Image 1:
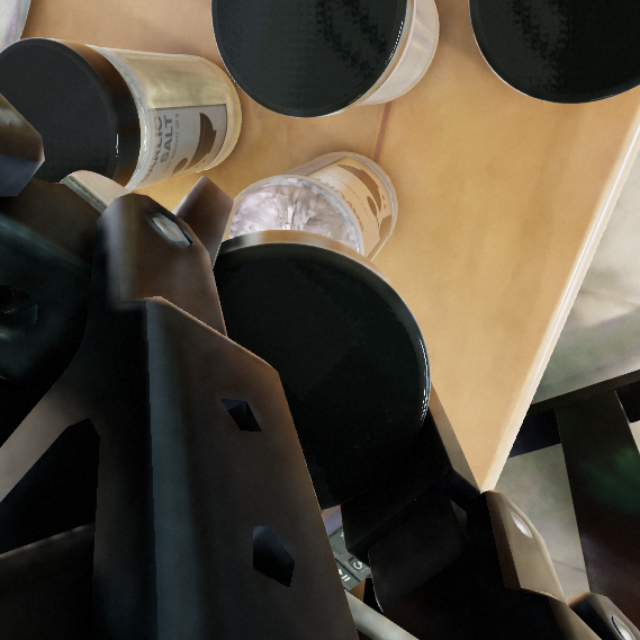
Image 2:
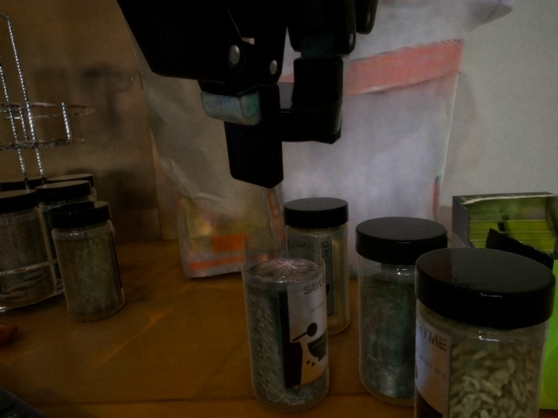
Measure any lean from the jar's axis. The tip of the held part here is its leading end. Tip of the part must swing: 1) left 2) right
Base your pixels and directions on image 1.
2
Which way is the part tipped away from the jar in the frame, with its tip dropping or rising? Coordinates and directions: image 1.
dropping
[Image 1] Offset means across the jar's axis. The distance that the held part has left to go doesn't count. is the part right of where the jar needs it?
yes
